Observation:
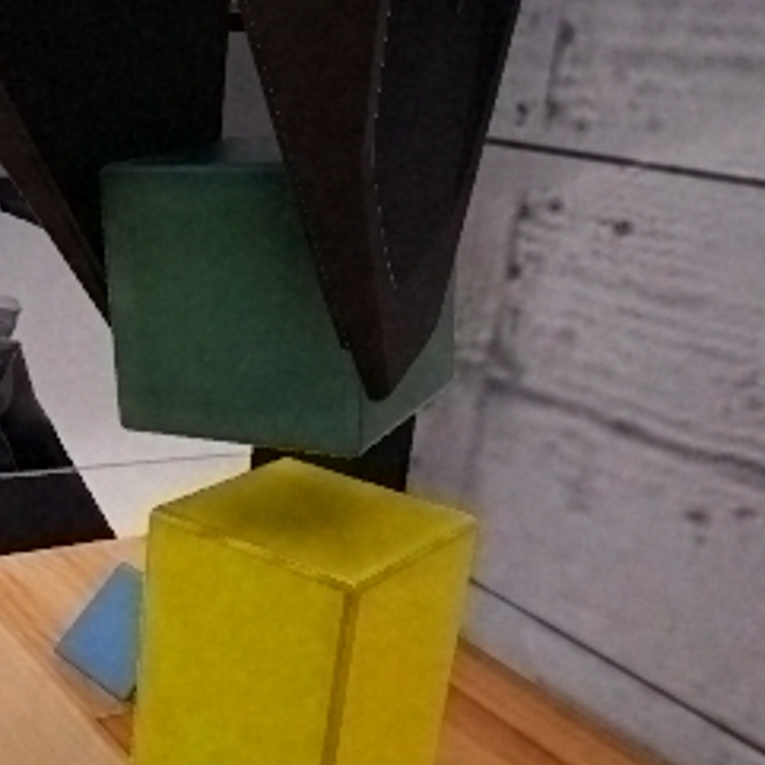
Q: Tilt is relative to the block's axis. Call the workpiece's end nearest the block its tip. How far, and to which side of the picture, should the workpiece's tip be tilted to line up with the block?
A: 8° to the left
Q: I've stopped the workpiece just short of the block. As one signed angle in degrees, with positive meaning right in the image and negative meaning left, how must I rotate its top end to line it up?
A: 8°
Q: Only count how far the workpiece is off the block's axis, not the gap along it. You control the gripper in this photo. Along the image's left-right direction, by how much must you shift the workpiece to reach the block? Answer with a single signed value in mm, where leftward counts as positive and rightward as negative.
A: -4.3 mm
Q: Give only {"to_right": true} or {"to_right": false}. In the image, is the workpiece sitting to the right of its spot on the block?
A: {"to_right": false}
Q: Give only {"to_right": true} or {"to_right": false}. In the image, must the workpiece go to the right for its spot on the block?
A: {"to_right": true}
